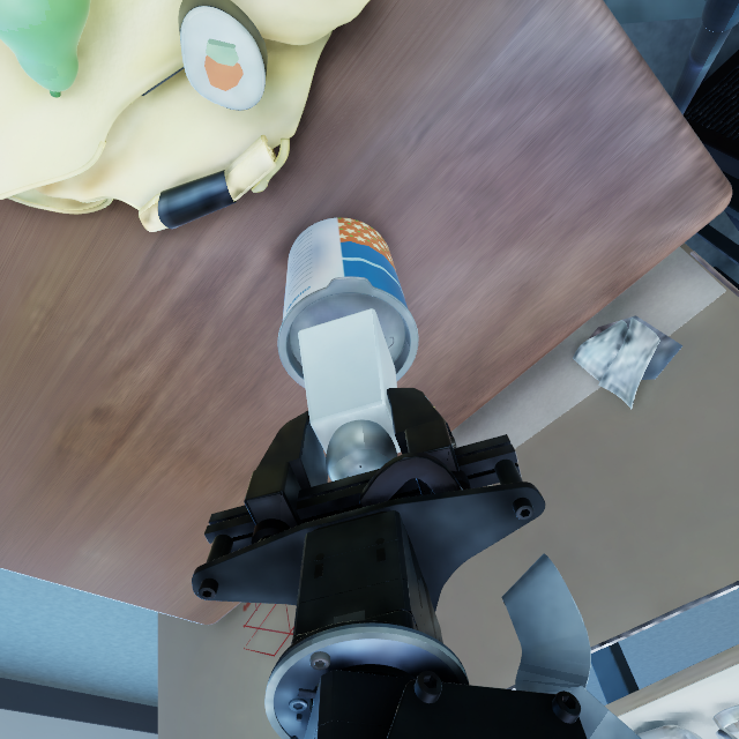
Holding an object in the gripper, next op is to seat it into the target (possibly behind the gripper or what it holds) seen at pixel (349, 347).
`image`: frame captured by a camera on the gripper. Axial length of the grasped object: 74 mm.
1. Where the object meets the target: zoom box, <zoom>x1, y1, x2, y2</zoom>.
<zoom>160, 170, 510, 520</zoom>
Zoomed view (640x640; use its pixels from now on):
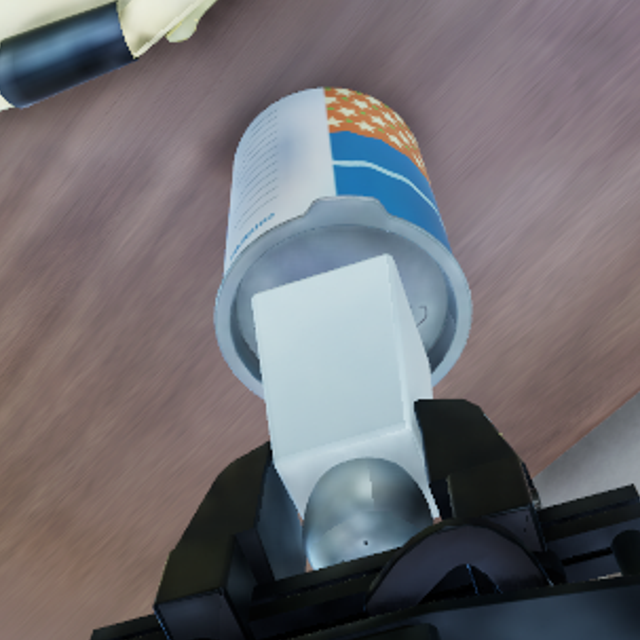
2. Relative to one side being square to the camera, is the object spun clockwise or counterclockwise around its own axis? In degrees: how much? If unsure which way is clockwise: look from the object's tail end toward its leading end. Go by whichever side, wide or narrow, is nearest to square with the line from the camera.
Counterclockwise, 12°
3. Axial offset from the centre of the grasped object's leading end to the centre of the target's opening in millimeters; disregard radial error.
10 mm
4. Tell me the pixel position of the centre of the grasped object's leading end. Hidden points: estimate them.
(343, 330)
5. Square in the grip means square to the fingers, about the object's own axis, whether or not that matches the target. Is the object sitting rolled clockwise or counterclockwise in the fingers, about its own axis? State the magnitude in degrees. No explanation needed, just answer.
0°
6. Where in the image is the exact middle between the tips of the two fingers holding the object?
(361, 458)
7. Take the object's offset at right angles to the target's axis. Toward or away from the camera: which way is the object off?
Toward the camera
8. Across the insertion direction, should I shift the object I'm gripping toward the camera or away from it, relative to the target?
I should shift it away from the camera.
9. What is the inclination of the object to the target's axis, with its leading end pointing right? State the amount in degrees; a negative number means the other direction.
-1
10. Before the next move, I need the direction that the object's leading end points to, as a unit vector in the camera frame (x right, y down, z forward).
[-0.10, -0.62, 0.78]
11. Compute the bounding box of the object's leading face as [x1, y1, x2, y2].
[249, 249, 429, 402]
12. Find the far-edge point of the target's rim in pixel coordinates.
(352, 409)
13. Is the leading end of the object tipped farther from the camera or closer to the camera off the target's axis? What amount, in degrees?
0°
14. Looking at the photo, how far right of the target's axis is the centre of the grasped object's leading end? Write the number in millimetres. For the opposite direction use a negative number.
0
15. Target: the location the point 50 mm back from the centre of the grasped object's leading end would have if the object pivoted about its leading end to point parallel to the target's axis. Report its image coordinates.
(355, 475)
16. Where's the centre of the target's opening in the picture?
(344, 324)
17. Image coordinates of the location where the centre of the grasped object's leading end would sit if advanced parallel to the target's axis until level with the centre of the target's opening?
(341, 306)
